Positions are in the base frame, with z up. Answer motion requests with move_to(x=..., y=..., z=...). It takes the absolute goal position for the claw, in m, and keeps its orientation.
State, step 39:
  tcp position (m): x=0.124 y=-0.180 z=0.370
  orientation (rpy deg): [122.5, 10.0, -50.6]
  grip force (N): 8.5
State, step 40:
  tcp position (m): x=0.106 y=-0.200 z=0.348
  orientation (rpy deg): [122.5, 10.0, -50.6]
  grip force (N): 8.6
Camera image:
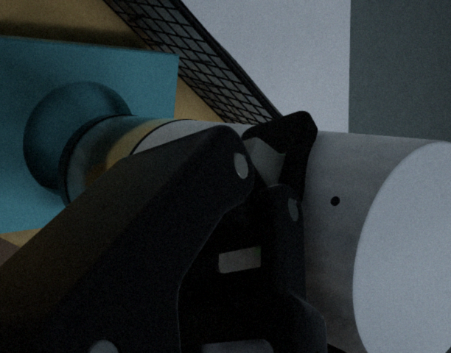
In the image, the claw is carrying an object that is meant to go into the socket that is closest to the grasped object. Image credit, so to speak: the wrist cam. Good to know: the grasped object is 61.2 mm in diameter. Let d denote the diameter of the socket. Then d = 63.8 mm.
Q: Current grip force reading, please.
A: 8.6 N
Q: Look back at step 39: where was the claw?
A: x=0.124 y=-0.180 z=0.370
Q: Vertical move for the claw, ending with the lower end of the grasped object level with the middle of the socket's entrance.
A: move_to(x=0.106, y=-0.200, z=0.322)
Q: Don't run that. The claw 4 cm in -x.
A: move_to(x=0.066, y=-0.200, z=0.348)
